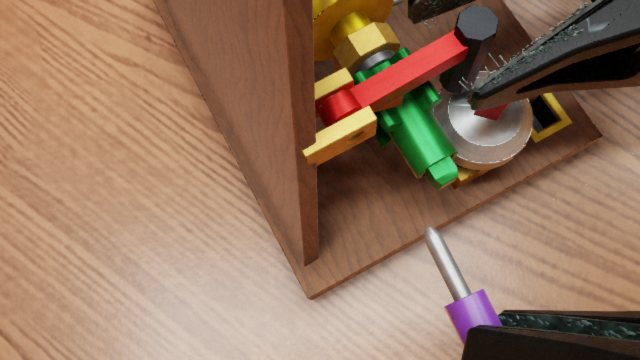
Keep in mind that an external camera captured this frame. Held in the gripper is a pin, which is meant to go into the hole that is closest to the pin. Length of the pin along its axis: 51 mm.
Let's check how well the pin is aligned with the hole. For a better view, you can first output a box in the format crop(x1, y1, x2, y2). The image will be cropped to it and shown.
crop(230, 20, 520, 310)
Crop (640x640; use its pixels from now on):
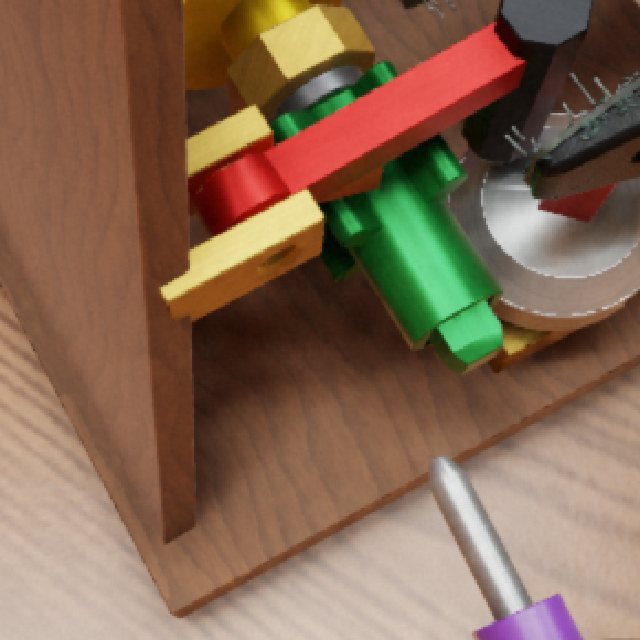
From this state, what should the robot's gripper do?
Tilt the pin's back end 4.8° right and 3.3° to the far side, pivoting on its leading end. Move the pin 5 mm left. Then slide it straight in.
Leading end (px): (436, 458)
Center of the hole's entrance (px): (280, 259)
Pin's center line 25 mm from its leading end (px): (514, 612)
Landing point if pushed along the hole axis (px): (305, 244)
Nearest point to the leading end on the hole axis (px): (410, 473)
